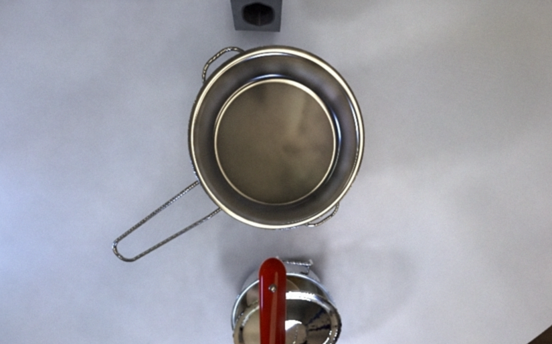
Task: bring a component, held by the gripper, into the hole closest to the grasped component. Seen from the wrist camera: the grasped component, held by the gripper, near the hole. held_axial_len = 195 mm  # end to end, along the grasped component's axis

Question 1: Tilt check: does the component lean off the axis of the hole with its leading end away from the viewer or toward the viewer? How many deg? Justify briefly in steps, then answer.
Leading end at [272, 257]
30 mm back along its center line: [272, 305]
If it were straight, that would be at [273, 305]
The difference has a component of 0.1 px away from the viewer
At about 0.51 px/mm, that's 0.1 / 0.51 = 0.2 mm
Its back end leans asin(0.2 / 30) = 0° that way
Final answer: 0 degrees
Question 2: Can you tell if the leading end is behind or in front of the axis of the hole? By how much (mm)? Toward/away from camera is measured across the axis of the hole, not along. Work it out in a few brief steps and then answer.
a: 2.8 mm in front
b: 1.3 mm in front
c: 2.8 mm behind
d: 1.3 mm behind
Leading end at [272, 257], hole at [258, 14]
Gap along the axis ≈ 159.6 mm
Pushed straight in, it lands at [270, 18]
Its miss has a component of 3.6 px away from the viewer
Scale that way ≈ 1.3 px/mm
Offset = 3.6 / 1.3 = 2.8 mm
Final answer: c
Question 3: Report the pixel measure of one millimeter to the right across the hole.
1.5
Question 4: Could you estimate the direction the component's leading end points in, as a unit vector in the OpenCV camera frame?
[0.00, -1.00, 0.05]
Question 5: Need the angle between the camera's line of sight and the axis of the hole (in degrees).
47 degrees
